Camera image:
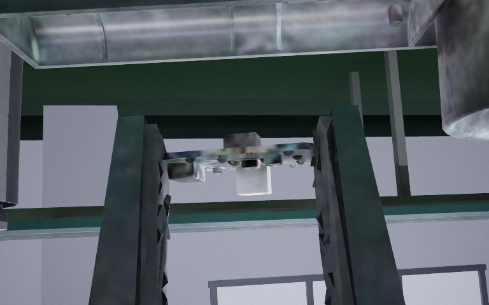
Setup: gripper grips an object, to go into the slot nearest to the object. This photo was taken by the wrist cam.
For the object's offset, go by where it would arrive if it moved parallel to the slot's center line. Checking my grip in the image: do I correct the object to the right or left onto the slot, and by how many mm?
Left, 3.5 mm
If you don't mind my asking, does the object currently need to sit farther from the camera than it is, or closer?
farther
